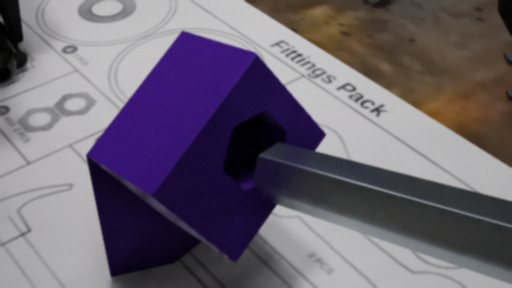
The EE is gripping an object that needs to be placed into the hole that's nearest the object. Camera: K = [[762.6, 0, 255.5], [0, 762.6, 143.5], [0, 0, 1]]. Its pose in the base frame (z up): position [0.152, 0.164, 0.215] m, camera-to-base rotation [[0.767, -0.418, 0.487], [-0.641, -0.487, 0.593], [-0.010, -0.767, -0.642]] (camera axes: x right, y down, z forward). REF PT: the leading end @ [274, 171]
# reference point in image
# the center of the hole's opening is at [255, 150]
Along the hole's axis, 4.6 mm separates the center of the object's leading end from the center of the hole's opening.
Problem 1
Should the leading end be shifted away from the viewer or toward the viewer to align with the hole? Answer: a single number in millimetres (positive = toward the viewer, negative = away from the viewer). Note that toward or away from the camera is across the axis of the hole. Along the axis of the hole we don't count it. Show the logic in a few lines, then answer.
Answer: Leading end at [274, 171], hole at [255, 150]
Gap along the axis ≈ 4.6 mm
Pushed straight in, it lands at [264, 167]
Its miss has a component of 14.8 px away from the viewer
Scale that way ≈ 2.43 px/mm
Offset = 14.8 / 2.43 = 6.1 mm
Answer: 6.1

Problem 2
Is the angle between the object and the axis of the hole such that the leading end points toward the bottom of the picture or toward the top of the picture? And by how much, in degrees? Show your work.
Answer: Leading end at [274, 171]
50 mm back along its center line: [410, 212]
If it were straight, that would be at [400, 232]
The difference has a component of 21.7 px toward the top of the picture
At about 3.99 px/mm, that's 21.7 / 3.99 = 5.4 mm
Its back end leans asin(5.4 / 50) = 6° that way, so its leading end points toward the bottom of the picture
Answer: 6° down

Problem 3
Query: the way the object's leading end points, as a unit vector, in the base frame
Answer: [-0.09, 0.94, -0.32]

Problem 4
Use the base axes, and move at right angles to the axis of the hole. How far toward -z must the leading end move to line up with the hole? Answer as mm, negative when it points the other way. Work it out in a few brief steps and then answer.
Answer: Move toward the bottom of the picture ≈ -3.5 mm, along [-0.71, -0.18, -0.68]
Move away from the viewer ≈ -6.1 mm, along [0.70, -0.18, -0.69]
z: -3.5 × -0.68 + -6.1 × -0.69 = 6.6 mm
Answer: -6.6

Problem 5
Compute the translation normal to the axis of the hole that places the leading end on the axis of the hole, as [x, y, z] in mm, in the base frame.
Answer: [-1.8, 1.7, 6.5]

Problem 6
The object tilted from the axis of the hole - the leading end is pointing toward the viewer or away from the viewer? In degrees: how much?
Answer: 1° toward

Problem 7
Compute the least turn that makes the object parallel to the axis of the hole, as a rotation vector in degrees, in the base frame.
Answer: [4, -1, -5]

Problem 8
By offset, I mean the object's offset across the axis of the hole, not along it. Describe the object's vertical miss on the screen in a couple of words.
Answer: Too far down
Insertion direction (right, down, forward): [-0.62, -0.27, 0.74]
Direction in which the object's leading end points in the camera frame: [-0.67, -0.18, 0.72]
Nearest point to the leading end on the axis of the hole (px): [265, 155]
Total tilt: 6°
